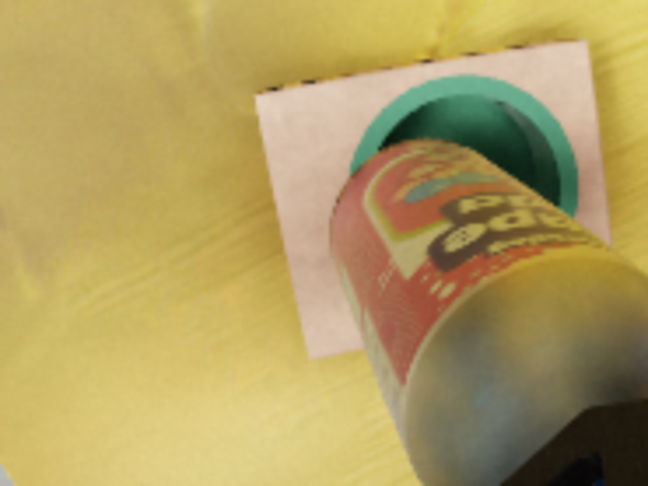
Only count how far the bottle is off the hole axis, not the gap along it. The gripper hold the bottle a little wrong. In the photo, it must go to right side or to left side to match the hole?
Right side

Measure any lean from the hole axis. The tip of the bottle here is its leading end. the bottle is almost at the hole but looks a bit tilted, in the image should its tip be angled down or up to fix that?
its tip should be angled down.

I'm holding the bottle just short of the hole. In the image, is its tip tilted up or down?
Up

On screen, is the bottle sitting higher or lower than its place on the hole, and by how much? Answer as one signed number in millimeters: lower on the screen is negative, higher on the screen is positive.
-12.3 mm

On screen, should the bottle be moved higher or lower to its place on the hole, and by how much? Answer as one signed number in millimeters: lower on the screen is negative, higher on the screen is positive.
+12.3 mm

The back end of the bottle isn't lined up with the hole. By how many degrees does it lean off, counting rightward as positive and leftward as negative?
+3.9°

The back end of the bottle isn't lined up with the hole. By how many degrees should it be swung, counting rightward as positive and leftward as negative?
-3.9°
